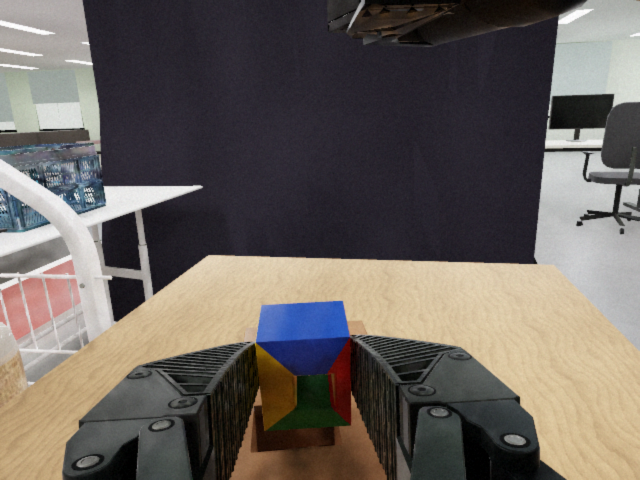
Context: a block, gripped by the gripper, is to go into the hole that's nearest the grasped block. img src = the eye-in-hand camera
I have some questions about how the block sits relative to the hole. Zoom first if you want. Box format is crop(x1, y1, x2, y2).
crop(200, 230, 450, 480)
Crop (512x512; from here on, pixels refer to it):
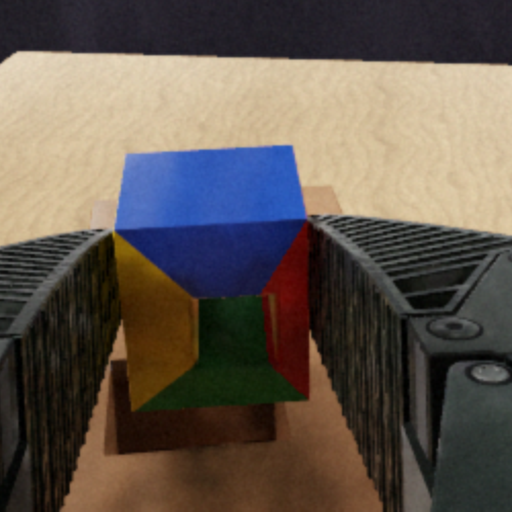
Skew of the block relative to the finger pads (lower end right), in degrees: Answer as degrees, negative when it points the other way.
1
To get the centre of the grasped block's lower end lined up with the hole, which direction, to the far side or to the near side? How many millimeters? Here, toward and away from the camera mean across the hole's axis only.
far side, 1 mm
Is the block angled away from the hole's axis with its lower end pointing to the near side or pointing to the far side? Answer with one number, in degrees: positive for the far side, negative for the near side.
5
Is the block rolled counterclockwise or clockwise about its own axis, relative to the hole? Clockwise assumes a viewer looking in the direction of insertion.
clockwise
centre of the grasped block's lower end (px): (219, 357)
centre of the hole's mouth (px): (195, 397)
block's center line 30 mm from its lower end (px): (211, 214)
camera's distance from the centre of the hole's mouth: 18.2 cm
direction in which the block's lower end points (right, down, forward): [0.04, 0.93, 0.36]
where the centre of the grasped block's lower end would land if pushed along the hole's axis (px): (221, 398)
